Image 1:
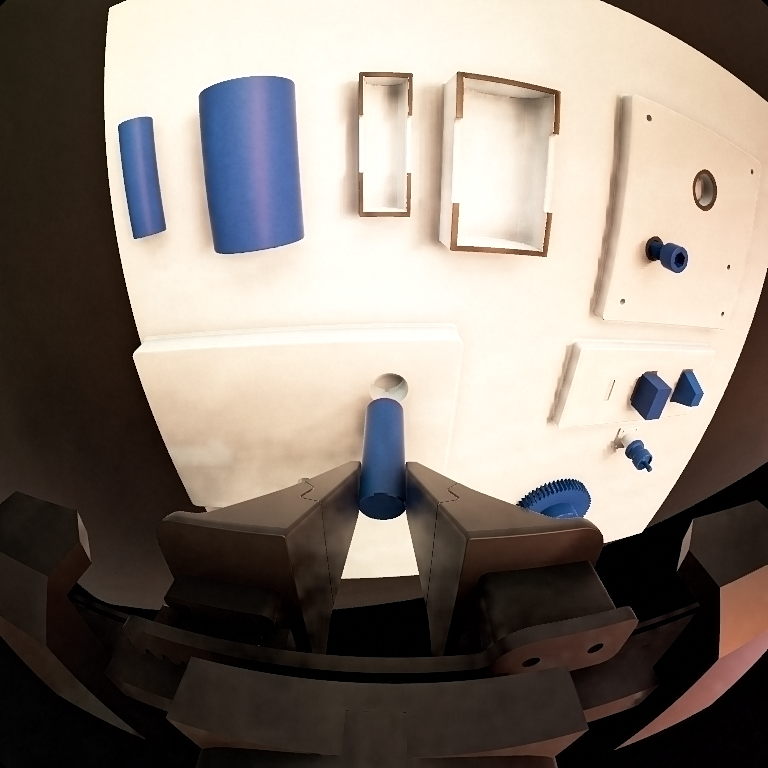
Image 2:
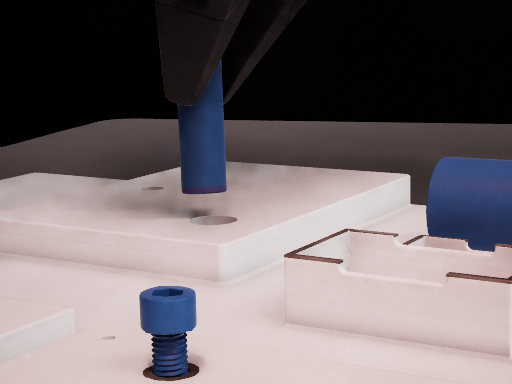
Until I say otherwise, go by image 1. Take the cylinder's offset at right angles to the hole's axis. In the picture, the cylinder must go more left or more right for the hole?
More right

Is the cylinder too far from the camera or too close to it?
Too far from the camera, by 4.7 mm.

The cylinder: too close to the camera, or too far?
Too far

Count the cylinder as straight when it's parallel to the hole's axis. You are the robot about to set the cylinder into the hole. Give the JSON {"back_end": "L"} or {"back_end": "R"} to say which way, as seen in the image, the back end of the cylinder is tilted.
{"back_end": "L"}

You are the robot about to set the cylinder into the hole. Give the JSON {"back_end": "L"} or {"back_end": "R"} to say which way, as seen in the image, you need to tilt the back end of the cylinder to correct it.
{"back_end": "R"}

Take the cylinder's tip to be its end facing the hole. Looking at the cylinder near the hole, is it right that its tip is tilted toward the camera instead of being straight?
Yes

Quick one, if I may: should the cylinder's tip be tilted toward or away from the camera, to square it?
Away
